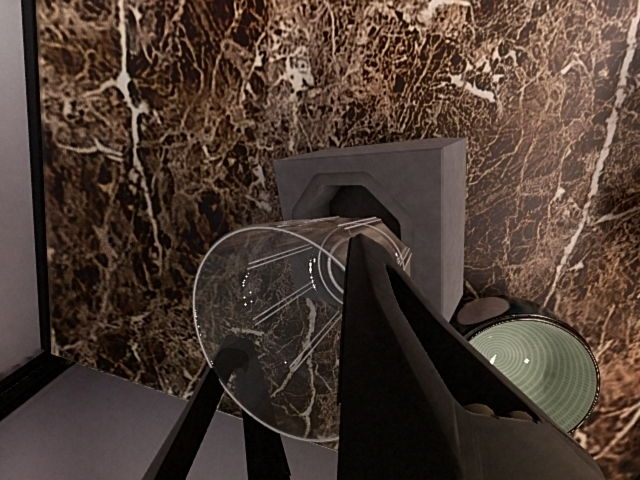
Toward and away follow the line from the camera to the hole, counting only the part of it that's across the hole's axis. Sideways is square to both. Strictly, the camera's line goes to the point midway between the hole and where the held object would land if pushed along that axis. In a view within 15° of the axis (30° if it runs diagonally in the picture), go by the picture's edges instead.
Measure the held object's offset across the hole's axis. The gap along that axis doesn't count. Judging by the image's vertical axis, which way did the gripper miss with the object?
Down
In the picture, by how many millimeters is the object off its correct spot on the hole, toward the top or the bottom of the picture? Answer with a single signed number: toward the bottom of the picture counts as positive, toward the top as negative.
+17 mm
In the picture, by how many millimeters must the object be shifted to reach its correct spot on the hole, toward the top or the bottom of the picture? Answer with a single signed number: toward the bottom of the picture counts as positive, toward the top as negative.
-17 mm
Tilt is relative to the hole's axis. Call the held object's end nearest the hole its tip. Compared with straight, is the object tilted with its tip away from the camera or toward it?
It's tilted with its tip away from the camera.
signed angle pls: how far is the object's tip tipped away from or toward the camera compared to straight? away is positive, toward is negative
+12°
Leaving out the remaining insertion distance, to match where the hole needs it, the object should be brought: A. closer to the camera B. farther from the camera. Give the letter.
B
